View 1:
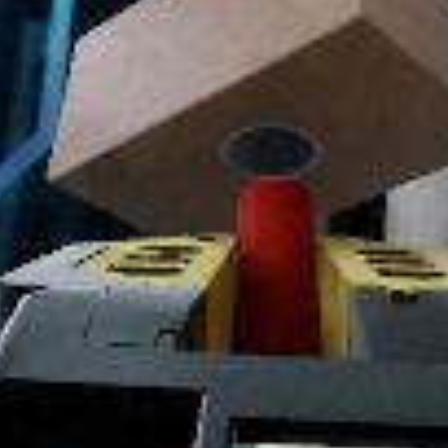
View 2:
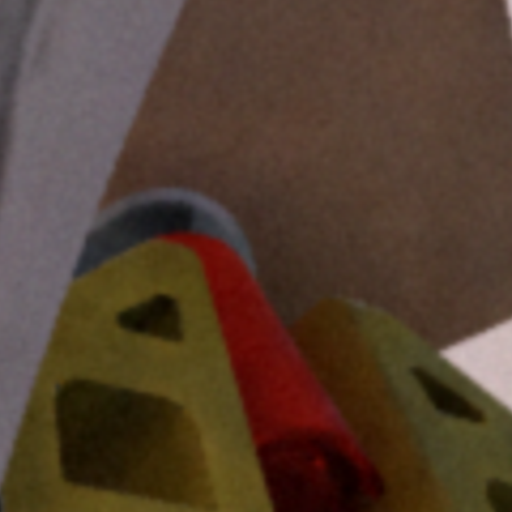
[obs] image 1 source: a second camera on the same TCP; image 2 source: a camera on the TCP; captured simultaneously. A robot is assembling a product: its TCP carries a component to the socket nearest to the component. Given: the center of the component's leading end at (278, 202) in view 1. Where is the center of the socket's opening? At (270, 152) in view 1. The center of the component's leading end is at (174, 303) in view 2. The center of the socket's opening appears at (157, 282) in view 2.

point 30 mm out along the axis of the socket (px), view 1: (271, 301)
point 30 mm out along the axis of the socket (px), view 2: (245, 422)
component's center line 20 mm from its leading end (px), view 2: (234, 421)
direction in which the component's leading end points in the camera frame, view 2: [-0.30, -0.38, 0.88]
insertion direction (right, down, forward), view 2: [-0.31, -0.29, 0.91]
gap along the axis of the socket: 10.1 mm
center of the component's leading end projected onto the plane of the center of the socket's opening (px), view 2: (149, 264)
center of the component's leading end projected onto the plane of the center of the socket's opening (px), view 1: (278, 156)

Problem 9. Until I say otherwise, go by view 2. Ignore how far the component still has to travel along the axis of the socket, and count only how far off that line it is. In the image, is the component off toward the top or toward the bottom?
Top

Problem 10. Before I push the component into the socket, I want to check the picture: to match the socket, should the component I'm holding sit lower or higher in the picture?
lower

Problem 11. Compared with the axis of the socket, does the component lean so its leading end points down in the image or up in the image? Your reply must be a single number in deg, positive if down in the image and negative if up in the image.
-5.5

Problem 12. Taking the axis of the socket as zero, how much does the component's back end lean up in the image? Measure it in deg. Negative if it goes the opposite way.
-5.5

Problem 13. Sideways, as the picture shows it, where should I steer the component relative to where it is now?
Further right

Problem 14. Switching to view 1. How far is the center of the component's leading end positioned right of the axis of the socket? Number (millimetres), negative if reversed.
1.5

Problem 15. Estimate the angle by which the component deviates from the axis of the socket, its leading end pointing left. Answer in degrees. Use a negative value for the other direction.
-1.5
